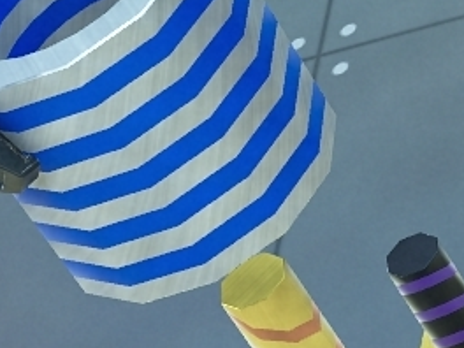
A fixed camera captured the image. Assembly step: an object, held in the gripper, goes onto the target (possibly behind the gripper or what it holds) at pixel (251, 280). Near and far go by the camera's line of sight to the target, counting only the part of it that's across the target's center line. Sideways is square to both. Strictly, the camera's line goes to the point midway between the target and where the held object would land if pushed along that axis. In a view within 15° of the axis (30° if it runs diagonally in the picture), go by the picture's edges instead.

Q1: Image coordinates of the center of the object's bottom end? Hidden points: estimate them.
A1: (198, 187)
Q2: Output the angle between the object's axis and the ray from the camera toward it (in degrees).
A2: 56 degrees
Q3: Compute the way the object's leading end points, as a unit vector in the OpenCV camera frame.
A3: [0.45, 0.71, 0.54]
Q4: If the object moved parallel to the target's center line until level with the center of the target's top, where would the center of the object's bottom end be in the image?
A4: (267, 286)
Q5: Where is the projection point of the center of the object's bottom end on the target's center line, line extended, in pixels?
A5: (183, 181)
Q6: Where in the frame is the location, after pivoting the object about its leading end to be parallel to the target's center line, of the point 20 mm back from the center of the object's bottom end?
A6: (136, 95)
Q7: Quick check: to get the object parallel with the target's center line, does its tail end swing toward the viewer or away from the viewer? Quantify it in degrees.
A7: Toward, 1 degree
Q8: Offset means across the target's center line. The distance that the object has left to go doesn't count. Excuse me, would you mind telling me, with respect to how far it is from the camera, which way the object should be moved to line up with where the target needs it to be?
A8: Farther from the camera
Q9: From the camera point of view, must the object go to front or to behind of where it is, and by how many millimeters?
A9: To behind, 3.6 mm
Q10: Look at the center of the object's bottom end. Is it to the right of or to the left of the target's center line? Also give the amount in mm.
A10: Right, 1.4 mm
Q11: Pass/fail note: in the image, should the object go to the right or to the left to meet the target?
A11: To the left
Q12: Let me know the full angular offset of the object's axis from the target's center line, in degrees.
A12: 1 degree
